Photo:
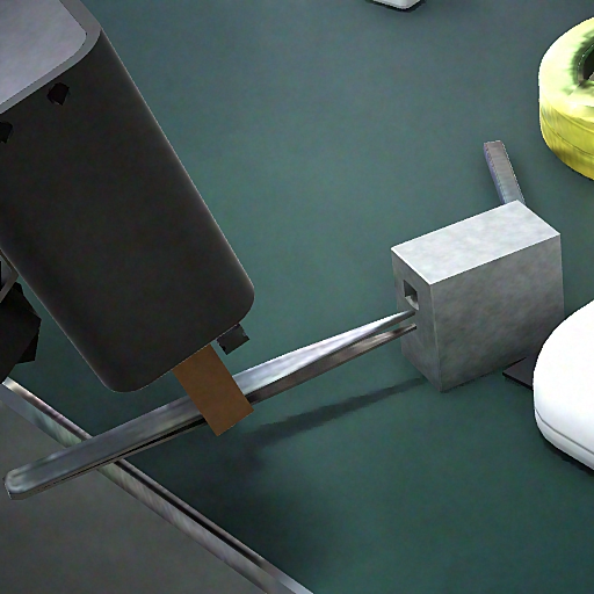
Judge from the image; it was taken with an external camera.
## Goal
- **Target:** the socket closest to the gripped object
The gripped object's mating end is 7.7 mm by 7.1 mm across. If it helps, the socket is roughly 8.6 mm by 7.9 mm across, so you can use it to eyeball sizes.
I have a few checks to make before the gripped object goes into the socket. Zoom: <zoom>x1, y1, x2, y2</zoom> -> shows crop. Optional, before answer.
<zoom>340, 240, 480, 380</zoom>
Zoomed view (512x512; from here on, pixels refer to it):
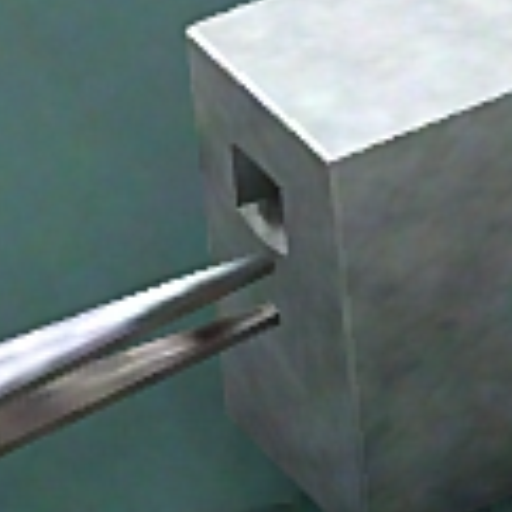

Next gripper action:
Tilt the gripped object's tail end 5.8° to the near side, pivoting on its leading end. Turn it 6.1° counterclockwise, as seen from its tail end. Shift the gripped object 7.1 mm toward the top of the picture and 2.0 mm to the far side. Then push it straight in.

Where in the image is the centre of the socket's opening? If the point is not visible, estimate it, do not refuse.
(259,201)

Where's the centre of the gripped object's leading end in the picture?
(273,286)

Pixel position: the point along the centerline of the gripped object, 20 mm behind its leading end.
(57,377)

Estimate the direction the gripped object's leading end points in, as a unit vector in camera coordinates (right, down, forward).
[0.90, -0.37, 0.22]

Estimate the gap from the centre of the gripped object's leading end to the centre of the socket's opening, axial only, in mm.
2.4 mm

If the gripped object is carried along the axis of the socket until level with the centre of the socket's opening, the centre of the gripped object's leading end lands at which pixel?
(298,277)

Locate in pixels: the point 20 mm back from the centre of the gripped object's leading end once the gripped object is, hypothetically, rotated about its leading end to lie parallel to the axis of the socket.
(61,369)

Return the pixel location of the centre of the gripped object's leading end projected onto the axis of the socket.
(234,210)
